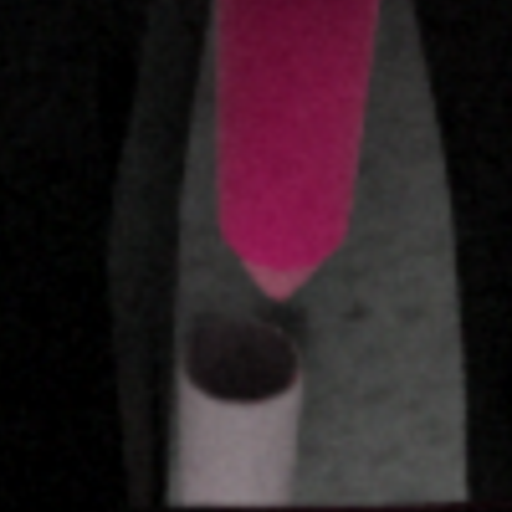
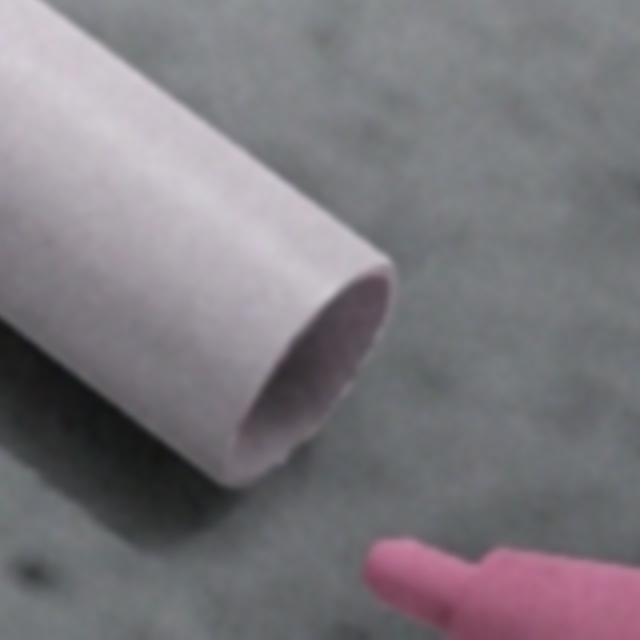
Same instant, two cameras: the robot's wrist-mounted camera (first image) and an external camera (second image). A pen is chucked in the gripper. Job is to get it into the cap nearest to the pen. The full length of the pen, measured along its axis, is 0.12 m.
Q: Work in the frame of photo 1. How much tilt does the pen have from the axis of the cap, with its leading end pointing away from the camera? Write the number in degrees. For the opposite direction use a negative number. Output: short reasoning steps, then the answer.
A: If it were straight, the pen would be seen about 40° from end-on
It's seen about 25° from end-on
Its rear end leans 40 - 25 = 15° nearer to the camera, so its leading end points further from the camera
Answer: 15
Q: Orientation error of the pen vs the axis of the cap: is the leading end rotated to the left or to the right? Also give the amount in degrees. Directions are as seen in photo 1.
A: 0 degrees
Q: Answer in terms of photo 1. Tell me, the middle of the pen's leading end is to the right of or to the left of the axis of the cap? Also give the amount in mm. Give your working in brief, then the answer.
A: Leading end at (278, 291), cap at (241, 361)
Gap along the axis ≈ 10.0 mm
Pushed straight in, it lands at (275, 335)
Its miss has a component of 32.1 px to the right
Scale that way ≈ 7.59 px/mm
Offset = 32.1 / 7.59 = 4.2 mm
Answer: right, 4.2 mm
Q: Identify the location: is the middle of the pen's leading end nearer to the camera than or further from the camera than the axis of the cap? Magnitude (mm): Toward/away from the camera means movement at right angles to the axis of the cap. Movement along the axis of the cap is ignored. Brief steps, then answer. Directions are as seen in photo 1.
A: Photo 1: leading end at (278, 291), cap at (241, 361)
Photo 2: leading end at (373, 562), cap at (310, 376)
Let g be the gap along the axis, d the offset away from photo 1's camera, and s the offset to the right in photo 1
s ≈ 4.2 mm
In photo 1 it looks 9.9 mm out along the axis: 0.6 g + 0.8 d - 0.01 s = 9.9
In photo 2 it looks 9.2 mm out along the axis: 0.96 g + 0.13 d - 0.25 s = 9.2
Solving: g = 10.0 mm, d = 4.9 mm
Answer: further, 4.9 mm
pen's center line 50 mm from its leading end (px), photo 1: (291, 100)
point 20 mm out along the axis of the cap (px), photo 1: (245, 269)
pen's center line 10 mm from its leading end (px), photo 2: (525, 627)
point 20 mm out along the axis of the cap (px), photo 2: (582, 580)
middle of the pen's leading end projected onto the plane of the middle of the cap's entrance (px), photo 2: (239, 460)
